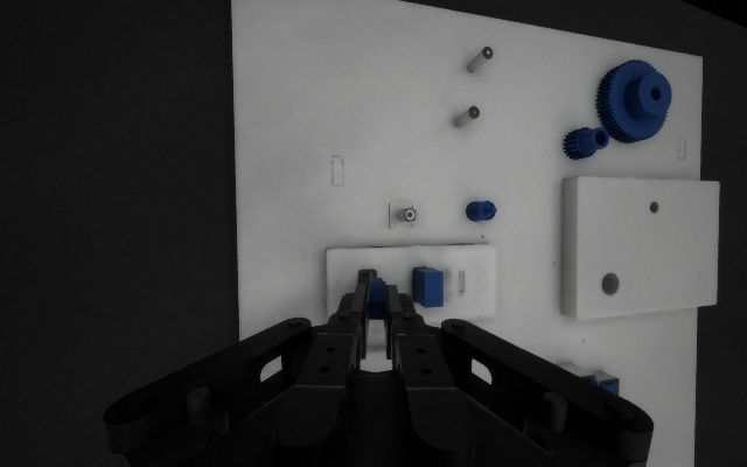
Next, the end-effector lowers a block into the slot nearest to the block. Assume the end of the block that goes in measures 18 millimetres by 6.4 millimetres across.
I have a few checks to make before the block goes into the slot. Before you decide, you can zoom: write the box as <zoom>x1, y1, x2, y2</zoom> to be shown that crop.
<zoom>330, 230, 450, 350</zoom>
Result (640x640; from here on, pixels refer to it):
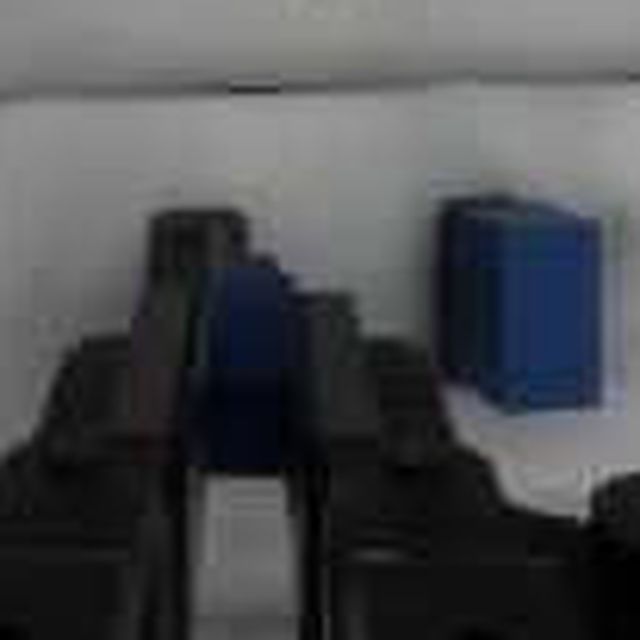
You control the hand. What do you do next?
Tilt the block's back end 14° right and 8° up in the image, pivoting on its leading end. Shift the block 4.8 mm left and 1.7 mm up in the image. Then slide it straight in.
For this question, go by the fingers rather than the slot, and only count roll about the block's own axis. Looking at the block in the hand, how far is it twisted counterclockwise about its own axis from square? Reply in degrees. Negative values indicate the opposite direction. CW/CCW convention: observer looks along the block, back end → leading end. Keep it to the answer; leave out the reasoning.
-2
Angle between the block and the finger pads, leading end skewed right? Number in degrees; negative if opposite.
0
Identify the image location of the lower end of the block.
(246, 329)
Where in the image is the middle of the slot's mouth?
(199, 310)
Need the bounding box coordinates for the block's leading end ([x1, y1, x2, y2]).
[216, 253, 277, 403]
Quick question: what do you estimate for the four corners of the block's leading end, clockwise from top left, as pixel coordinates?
(221, 253), (277, 255), (272, 403), (216, 402)
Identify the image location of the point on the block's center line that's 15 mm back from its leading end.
(246, 381)
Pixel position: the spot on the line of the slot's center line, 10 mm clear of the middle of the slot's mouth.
(219, 330)
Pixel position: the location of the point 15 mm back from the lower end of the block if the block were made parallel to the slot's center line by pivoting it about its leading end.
(282, 361)
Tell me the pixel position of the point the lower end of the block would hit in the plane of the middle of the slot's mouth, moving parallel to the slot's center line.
(239, 322)
